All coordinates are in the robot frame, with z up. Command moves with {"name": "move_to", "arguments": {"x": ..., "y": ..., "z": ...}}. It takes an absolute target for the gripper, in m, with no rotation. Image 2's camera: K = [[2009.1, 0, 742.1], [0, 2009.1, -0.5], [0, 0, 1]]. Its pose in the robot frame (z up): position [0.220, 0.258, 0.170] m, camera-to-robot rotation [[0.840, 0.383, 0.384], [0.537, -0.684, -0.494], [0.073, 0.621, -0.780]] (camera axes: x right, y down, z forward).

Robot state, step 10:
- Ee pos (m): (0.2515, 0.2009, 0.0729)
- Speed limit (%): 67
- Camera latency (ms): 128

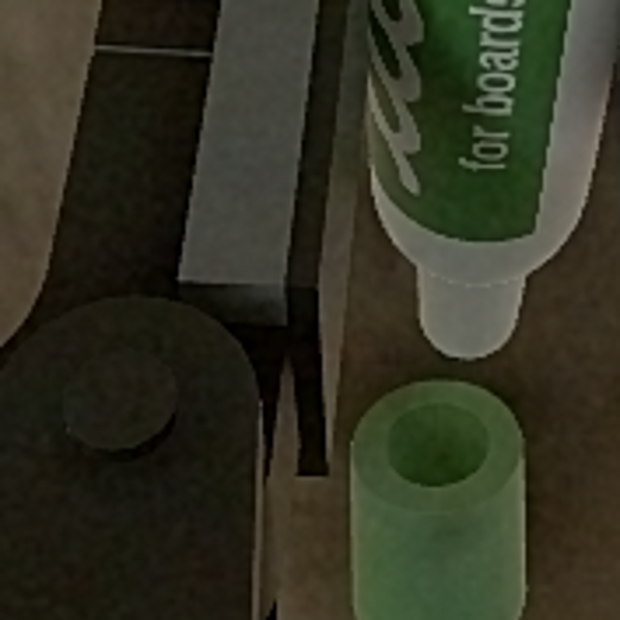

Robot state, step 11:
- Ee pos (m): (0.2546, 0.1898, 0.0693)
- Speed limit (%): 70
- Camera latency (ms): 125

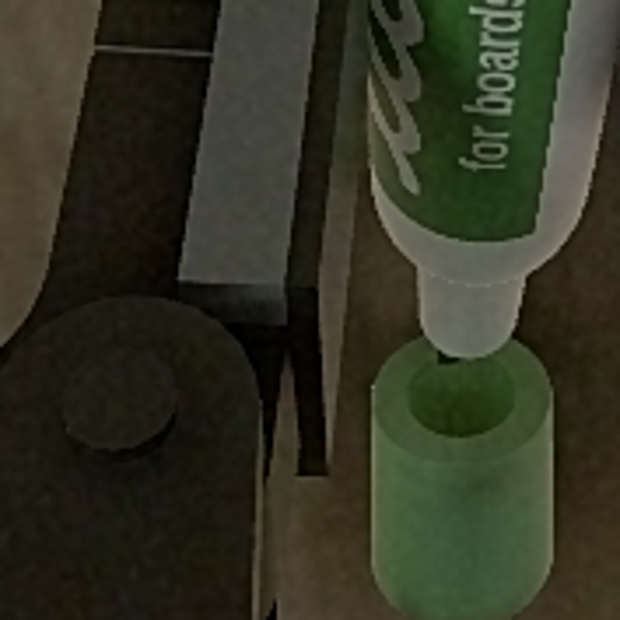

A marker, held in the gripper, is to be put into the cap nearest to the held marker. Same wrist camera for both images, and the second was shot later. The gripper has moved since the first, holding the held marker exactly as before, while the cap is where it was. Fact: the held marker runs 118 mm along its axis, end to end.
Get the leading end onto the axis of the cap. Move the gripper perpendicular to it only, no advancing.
{"name": "move_to", "arguments": {"x": 0.2551, "y": 0.1900, "z": 0.0695}}
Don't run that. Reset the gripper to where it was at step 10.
{"name": "move_to", "arguments": {"x": 0.2515, "y": 0.2009, "z": 0.0729}}
